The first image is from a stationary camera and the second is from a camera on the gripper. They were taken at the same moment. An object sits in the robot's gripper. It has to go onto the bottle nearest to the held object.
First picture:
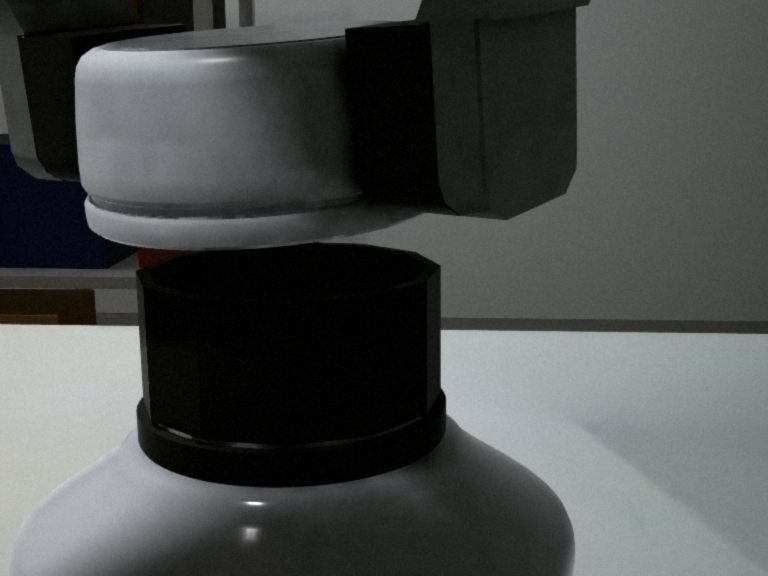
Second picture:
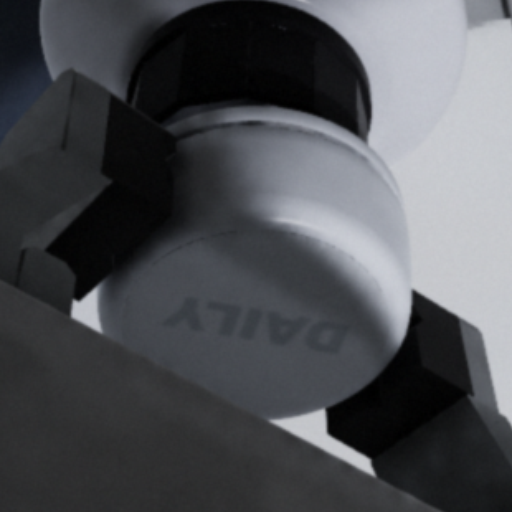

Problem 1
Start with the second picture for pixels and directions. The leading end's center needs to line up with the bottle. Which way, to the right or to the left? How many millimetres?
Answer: Left, 2 mm
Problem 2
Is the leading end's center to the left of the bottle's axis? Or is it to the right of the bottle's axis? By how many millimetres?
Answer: Right, 2 mm
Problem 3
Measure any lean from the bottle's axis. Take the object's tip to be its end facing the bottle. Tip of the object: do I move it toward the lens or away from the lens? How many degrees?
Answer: Toward the lens, 4°
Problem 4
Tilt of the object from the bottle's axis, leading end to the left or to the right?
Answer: Left
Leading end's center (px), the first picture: [270, 205]
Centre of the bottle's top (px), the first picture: [288, 267]
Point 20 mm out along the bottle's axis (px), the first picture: [284, 89]
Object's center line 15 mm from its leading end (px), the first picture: [257, 70]
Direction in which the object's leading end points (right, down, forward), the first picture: [0.07, 0.96, 0.28]
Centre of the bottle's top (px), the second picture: [243, 188]
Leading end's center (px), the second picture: [254, 227]
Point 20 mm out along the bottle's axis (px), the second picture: [234, 298]
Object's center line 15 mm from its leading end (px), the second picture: [255, 307]
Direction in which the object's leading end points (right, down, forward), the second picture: [-0.05, -0.67, 0.74]
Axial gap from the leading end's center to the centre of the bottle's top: 7 mm
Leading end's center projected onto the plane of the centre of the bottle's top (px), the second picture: [256, 190]
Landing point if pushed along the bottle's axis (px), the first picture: [272, 267]
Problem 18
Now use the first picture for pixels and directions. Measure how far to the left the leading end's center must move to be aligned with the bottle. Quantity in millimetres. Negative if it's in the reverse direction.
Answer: -2
